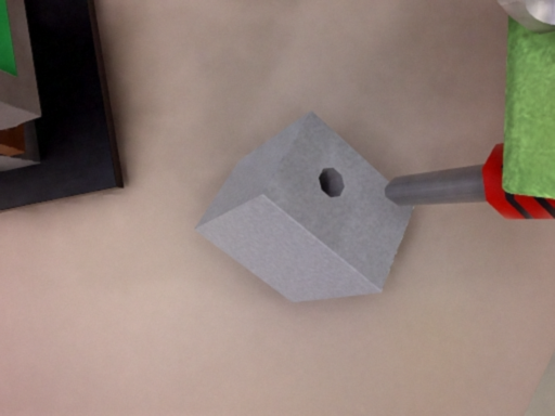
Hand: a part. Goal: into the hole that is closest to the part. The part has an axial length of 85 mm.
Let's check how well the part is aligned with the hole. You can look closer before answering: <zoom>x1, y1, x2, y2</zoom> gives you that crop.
<zoom>290, 60, 520, 290</zoom>
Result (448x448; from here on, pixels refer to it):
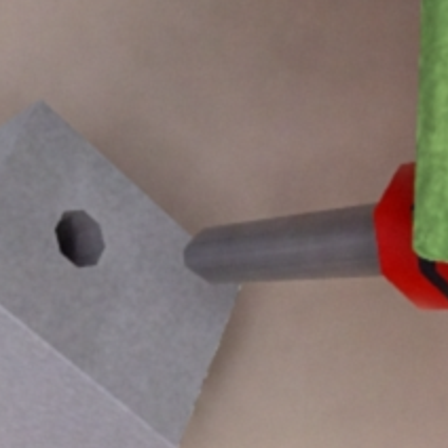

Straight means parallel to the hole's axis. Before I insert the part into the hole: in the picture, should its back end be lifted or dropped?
Lifted

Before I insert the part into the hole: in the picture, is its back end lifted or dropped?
Dropped

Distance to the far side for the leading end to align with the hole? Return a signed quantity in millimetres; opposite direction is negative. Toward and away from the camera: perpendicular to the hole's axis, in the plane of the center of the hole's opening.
-3

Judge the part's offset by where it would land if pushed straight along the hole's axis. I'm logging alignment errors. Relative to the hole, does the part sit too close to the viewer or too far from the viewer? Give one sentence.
It sits too far from the viewer.

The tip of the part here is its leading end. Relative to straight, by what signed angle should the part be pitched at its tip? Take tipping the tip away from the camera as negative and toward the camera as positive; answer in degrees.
+14°

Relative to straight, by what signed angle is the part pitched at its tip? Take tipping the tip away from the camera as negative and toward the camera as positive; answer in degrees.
-14°

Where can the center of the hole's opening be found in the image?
(80, 238)

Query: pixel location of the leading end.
(197, 256)

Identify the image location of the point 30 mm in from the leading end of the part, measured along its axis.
(351, 241)

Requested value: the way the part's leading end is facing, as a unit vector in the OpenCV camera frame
[-0.36, 0.02, 0.93]

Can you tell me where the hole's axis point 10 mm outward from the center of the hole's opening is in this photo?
(120, 220)

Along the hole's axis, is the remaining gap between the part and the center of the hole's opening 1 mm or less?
no

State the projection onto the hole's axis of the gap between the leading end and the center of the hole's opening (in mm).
18 mm

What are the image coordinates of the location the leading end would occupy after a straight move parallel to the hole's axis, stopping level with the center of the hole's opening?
(117, 284)

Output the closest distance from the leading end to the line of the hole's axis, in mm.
10 mm
